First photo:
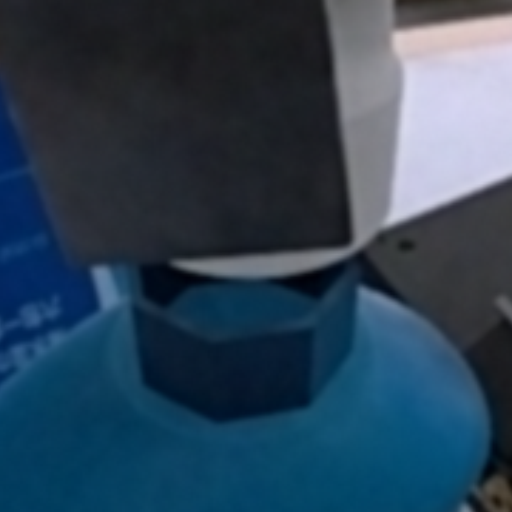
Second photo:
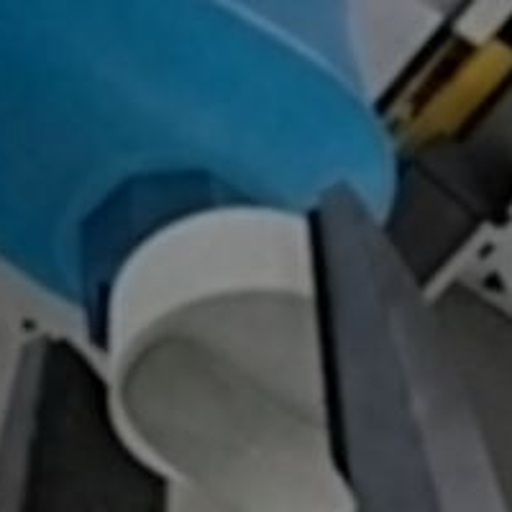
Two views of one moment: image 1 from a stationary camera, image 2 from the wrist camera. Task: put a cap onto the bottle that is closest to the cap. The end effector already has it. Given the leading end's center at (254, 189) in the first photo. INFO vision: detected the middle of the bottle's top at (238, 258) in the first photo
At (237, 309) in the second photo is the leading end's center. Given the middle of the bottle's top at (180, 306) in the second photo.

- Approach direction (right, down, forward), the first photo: [-0.01, 0.87, 0.49]
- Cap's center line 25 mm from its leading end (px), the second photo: (255, 455)
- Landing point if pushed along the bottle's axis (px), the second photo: (234, 287)
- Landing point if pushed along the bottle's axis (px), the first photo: (254, 220)
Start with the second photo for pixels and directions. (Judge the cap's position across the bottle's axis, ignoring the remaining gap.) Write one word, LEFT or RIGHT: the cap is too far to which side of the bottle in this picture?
RIGHT
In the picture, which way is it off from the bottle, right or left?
right
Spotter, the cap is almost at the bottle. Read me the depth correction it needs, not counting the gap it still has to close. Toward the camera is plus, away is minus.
-2.2 mm
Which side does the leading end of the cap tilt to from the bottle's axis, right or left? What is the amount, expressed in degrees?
Right, 1°
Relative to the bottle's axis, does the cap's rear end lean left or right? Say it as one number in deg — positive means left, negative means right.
1
